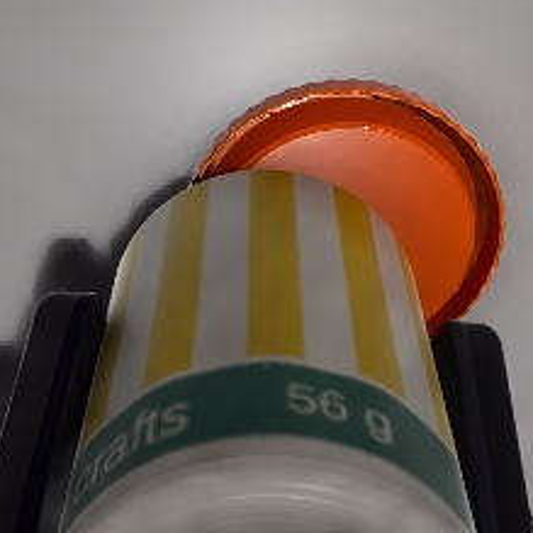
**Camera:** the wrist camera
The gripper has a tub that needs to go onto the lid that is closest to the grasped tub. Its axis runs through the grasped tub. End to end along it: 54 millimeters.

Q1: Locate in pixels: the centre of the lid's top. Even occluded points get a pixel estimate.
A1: (343, 246)
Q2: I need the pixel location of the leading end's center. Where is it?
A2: (264, 312)
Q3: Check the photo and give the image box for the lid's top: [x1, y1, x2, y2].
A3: [210, 122, 476, 352]
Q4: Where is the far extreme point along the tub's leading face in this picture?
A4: (282, 438)
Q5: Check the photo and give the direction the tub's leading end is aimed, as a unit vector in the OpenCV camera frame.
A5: [0.00, -0.29, 0.96]
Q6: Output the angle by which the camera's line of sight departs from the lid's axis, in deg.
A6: 33°
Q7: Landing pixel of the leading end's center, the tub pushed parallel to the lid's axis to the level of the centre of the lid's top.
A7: (264, 285)
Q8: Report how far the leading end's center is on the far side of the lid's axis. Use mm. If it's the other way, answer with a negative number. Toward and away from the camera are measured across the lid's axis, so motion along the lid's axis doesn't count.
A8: 5.6
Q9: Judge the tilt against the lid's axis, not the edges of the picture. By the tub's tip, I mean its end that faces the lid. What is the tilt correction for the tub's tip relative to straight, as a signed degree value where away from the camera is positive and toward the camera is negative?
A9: -7°
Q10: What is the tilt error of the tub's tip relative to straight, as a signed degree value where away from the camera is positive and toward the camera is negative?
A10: +7°
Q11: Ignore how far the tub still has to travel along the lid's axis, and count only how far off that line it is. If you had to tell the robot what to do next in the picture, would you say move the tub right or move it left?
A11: I'd say move it right.
